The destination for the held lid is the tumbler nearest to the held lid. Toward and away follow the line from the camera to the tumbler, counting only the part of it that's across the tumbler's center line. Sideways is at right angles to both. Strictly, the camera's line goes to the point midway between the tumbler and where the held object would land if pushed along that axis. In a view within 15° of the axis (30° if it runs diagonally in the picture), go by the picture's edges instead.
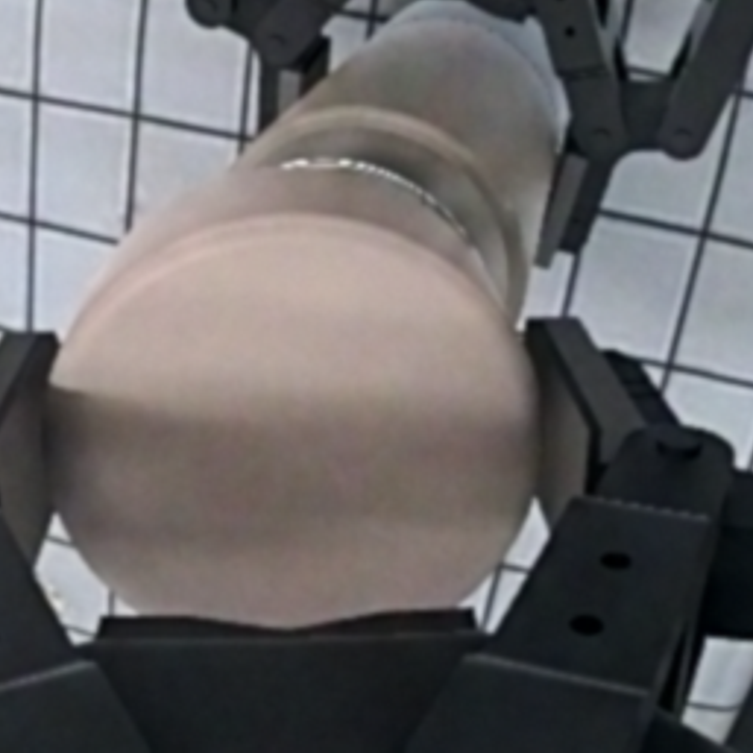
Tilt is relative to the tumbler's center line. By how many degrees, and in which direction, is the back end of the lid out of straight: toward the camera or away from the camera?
11.2°, toward the camera
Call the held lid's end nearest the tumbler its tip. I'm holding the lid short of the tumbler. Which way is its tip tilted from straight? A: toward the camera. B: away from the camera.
B
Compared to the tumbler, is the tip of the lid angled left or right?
Left.
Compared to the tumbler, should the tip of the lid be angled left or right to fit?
Right.
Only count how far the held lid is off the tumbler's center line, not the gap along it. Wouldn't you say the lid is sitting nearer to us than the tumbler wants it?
Yes
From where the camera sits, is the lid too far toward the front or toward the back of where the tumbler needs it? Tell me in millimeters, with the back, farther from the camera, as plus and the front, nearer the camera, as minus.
-7.2 mm
